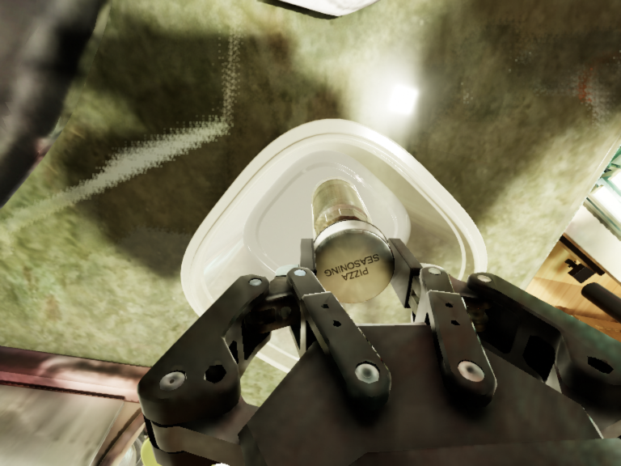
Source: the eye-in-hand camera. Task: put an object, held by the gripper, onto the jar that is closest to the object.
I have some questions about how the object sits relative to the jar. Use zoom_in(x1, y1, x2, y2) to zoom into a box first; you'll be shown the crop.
zoom_in(250, 170, 410, 330)
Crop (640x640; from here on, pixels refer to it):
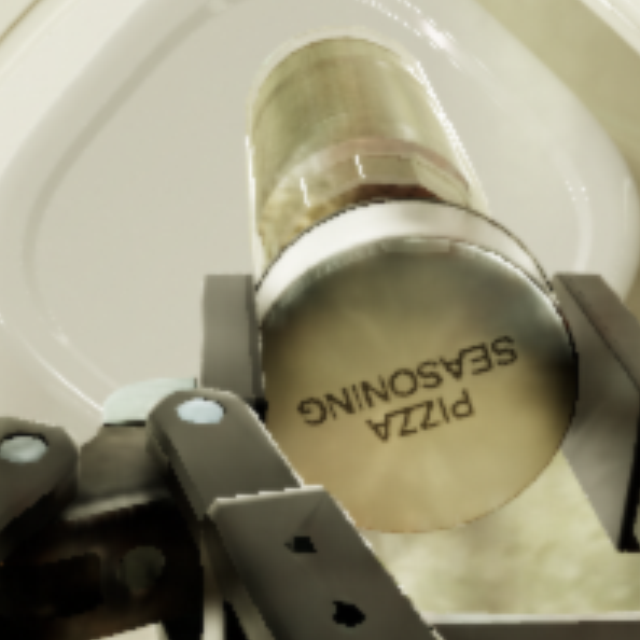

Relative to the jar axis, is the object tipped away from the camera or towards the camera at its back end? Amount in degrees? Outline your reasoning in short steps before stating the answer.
If it were straight, the object would be seen about 31° from end-on
It's seen about 25° from end-on
Its back end leans 31 - 25 = 6° towards the camera, so its leading end points away from the camera
Answer: Towards, 6°

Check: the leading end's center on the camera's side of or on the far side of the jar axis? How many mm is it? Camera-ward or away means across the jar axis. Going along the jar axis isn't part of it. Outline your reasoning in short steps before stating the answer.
Leading end at [399, 346], jar at [380, 282]
Gap along the axis ≈ 24.5 mm
Pushed straight on, it lands at [379, 268]
Its miss has a component of 13.6 px towards the camera
Scale that way ≈ 5.54 px/mm
Offset = 13.6 / 5.54 = 2.5 mm
Answer: Camera's side, 2.5 mm
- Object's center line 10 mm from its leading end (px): [407, 377]
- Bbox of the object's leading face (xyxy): [242, 195, 560, 483]
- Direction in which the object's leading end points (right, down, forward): [0.02, -0.34, 0.94]
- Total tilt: 6°
